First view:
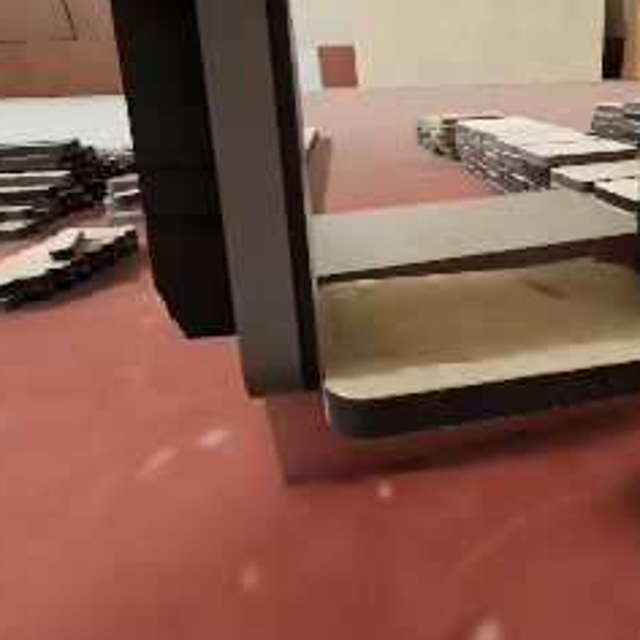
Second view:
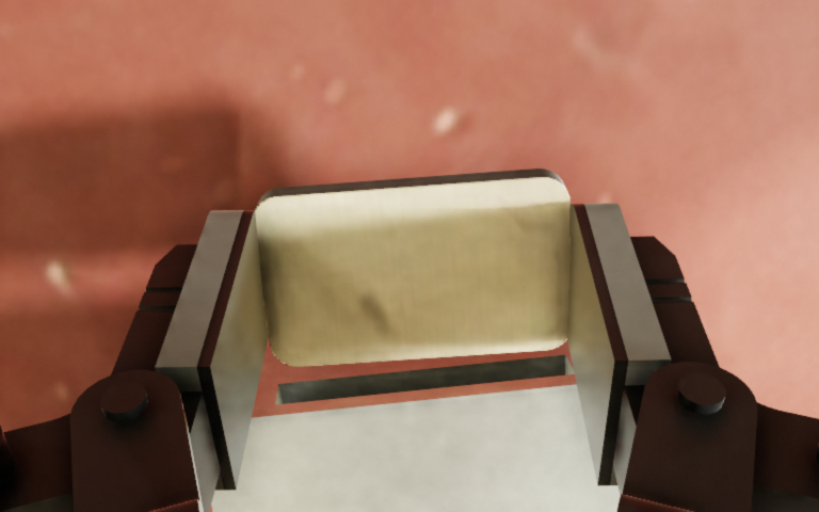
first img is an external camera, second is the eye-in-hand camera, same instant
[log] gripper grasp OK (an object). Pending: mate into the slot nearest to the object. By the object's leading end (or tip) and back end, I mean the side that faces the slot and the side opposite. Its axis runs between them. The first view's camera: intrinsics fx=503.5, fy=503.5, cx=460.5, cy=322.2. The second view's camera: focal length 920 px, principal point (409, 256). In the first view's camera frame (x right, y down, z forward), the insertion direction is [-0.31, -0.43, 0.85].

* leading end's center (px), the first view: (476, 286)
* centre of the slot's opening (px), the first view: (461, 295)
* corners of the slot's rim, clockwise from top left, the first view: (303, 299), (594, 255), (590, 292), (311, 340)
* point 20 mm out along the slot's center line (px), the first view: (507, 353)
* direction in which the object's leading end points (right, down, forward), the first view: [-0.31, -0.43, 0.85]
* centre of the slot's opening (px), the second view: (424, 379)
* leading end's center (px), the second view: (422, 352)
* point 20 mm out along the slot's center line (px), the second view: (414, 269)
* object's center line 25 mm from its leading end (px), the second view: (409, 205)
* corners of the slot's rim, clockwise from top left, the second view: (278, 384), (565, 354), (575, 374), (274, 404)
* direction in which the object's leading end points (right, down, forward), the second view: [0.08, 0.93, 0.37]
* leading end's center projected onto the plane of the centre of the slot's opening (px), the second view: (425, 393)
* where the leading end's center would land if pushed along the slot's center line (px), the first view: (460, 269)
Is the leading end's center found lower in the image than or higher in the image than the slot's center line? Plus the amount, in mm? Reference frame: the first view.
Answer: higher, 5 mm
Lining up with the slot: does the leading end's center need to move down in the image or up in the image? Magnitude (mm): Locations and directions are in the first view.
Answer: down, 5 mm
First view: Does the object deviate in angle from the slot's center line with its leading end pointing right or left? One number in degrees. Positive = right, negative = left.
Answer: 0
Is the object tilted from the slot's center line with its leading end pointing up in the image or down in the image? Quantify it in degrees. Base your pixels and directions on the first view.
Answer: 0°
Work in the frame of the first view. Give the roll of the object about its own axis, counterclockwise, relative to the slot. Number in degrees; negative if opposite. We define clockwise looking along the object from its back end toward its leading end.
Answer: -4
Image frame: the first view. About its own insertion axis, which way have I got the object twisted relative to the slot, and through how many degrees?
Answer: Clockwise, through 4 degrees.
